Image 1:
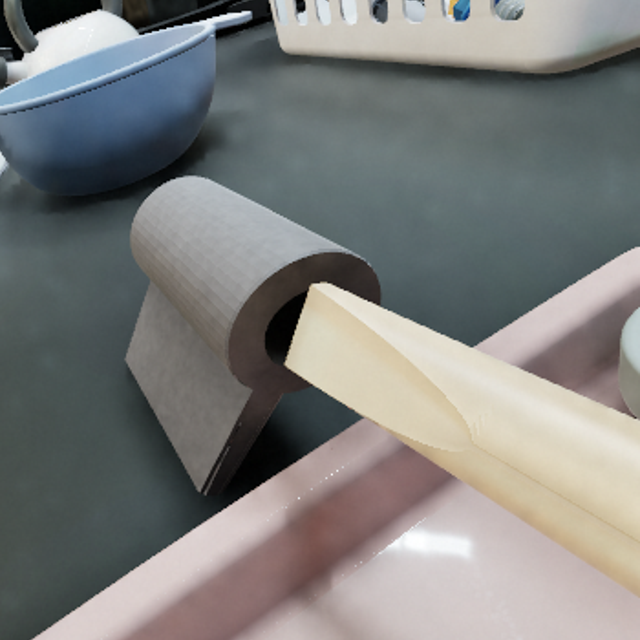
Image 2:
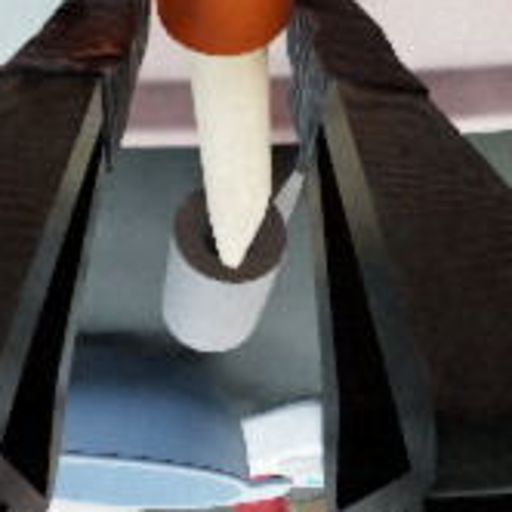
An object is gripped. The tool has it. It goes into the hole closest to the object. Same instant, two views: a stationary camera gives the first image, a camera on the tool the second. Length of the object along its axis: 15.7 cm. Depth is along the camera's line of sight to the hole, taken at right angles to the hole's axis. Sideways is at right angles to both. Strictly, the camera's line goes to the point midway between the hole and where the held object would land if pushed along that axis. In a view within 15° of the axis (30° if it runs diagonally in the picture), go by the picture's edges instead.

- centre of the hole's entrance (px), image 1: (304, 328)
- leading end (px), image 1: (304, 324)
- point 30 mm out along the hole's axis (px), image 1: (490, 476)
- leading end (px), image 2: (242, 241)
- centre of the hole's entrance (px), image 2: (230, 231)
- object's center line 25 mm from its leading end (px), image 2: (238, 185)
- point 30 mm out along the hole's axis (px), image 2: (249, 163)
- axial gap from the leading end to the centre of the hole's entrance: 3.3 mm
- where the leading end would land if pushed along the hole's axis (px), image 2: (240, 247)
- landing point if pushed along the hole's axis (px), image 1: (290, 313)
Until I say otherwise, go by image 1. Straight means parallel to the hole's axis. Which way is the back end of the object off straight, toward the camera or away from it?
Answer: Away from the camera, by 5°.
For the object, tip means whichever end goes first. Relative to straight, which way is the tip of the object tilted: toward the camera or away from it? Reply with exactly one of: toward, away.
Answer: toward
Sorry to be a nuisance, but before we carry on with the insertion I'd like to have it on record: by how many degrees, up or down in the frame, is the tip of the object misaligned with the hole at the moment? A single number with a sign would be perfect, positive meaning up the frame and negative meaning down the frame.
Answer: -8°
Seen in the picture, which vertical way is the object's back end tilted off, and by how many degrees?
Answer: Up, 8°
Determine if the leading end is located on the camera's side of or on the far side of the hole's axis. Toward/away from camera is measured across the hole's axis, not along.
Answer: camera's side
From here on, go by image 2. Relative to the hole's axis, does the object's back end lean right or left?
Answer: left
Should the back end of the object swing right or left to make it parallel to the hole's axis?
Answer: right
